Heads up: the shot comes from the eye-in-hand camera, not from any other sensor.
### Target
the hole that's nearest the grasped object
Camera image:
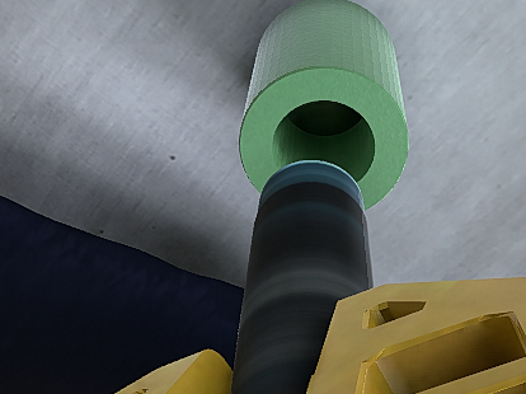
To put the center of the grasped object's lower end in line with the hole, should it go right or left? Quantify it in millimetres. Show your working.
Leading end at (311, 206), hole at (323, 148)
Gap along the axis ≈ 31.1 mm
Pushed straight in, it lands at (315, 115)
Its miss has a component of 9.1 px left
Scale that way ≈ 5.73 px/mm
Offset = 9.1 / 5.73 = 1.6 mm
Answer: 1.6 mm right
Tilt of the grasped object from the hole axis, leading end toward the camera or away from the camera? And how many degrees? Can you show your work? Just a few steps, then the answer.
Leading end at (311, 206)
30 mm back along its center line: (308, 340)
If it were straight, that would be at (304, 341)
The difference has a component of 0.7 px toward the camera
At about 6.91 px/mm, that's 0.7 / 6.91 = 0.1 mm
Its back end leans asin(0.1 / 30) = 0° that way
Answer: 0°
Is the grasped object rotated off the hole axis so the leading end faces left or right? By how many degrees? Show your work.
Leading end at (311, 206)
30 mm back along its center line: (308, 340)
If it were straight, that would be at (304, 341)
The difference has a component of 4.2 px right
At about 8.92 px/mm, that's 4.2 / 8.92 = 0.5 mm
Its back end leans asin(0.5 / 30) = 1° that way, so its leading end points left
Answer: 1° left
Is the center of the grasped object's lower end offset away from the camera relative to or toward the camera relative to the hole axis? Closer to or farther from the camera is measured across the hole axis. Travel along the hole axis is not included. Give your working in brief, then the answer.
Leading end at (311, 206), hole at (323, 148)
Gap along the axis ≈ 31.1 mm
Pushed straight in, it lands at (315, 115)
Its miss has a component of 32.9 px toward the camera
Scale that way ≈ 5.26 px/mm
Offset = 32.9 / 5.26 = 6.3 mm
Answer: toward
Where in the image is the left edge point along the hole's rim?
(271, 147)
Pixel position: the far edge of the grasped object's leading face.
(309, 250)
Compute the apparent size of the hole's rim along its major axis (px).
103
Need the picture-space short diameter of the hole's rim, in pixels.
93
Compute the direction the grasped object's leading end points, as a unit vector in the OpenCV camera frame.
[0.02, -0.57, 0.82]
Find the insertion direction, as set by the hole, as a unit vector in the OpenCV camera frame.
[0.04, -0.57, 0.82]
